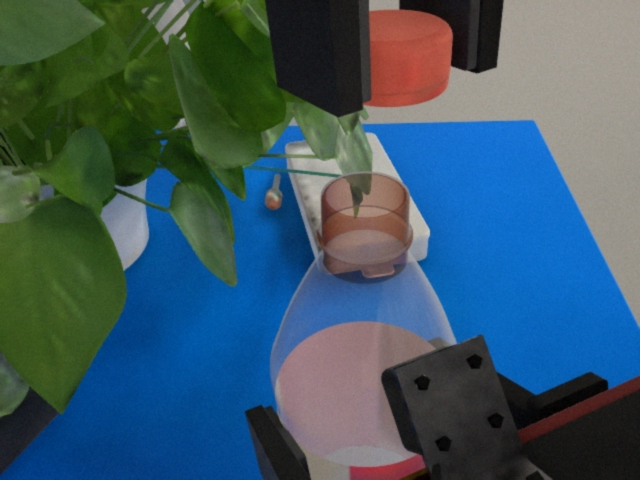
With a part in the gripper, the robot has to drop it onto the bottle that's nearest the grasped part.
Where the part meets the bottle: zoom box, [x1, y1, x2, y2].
[210, 0, 560, 350]
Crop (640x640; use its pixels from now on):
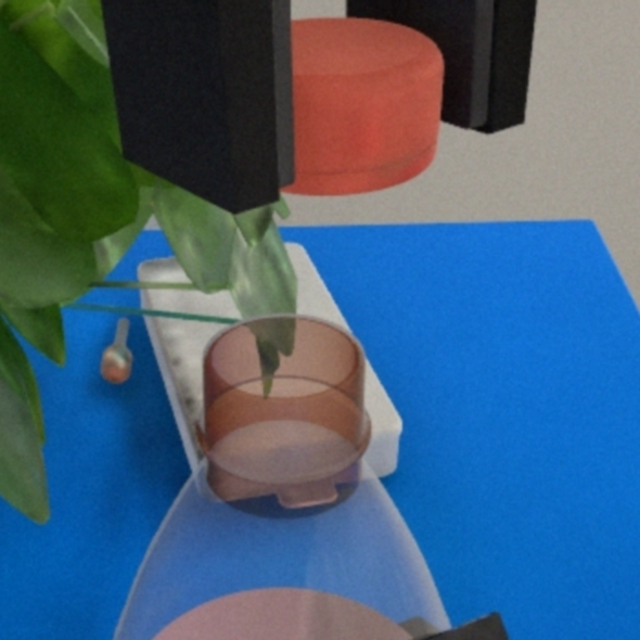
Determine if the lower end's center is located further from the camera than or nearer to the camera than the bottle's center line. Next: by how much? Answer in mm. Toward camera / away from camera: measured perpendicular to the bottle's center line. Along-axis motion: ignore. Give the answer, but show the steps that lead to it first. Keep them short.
Lower end at (327, 153), bottle at (283, 355)
Gap along the axis ≈ 33.1 mm
Pushed straight on, it lands at (320, 353)
Its miss has a component of 2.5 px further from the camera
Scale that way ≈ 3.55 px/mm
Offset = 2.5 / 3.55 = 0.7 mm
Final answer: 0.7 mm further
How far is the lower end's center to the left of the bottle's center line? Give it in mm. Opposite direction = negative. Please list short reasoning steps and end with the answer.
Lower end at (327, 153), bottle at (283, 355)
Gap along the axis ≈ 33.1 mm
Pushed straight on, it lands at (320, 353)
Its miss has a component of 37.2 px to the right
Scale that way ≈ 6.46 px/mm
Offset = 37.2 / 6.46 = 5.8 mm
Final answer: -5.8
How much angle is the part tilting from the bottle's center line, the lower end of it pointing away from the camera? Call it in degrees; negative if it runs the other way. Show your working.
If it were straight, the part would be seen about 66° from end-on
It's seen about 68° from end-on
Its top leans 68 - 66 = 2° further from the camera, so its lower end points nearer to the camera
Final answer: -2
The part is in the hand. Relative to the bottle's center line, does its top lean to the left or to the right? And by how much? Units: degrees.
1° left
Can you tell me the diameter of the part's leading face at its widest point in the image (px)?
215
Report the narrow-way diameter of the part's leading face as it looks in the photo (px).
82
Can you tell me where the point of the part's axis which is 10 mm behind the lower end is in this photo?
(328, 82)
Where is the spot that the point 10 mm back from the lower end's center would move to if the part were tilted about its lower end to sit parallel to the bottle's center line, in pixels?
(329, 83)
